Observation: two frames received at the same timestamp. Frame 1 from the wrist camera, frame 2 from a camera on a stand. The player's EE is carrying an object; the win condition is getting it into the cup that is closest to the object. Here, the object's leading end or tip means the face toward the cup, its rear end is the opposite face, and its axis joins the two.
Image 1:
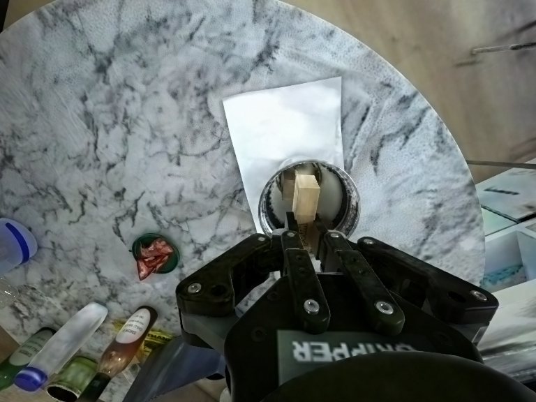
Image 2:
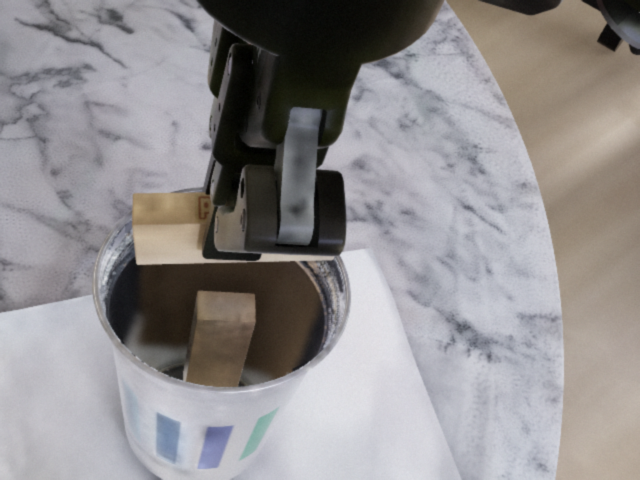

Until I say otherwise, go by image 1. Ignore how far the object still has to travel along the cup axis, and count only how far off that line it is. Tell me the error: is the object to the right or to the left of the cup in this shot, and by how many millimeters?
To the left, 7.8 millimeters
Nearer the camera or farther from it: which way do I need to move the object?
Farther from it.
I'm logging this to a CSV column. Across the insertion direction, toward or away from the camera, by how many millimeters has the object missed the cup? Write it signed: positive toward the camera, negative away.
5.5
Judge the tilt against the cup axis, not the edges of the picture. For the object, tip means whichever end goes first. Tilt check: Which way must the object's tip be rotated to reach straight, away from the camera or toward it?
The tip must be rotated 6° away from the camera.
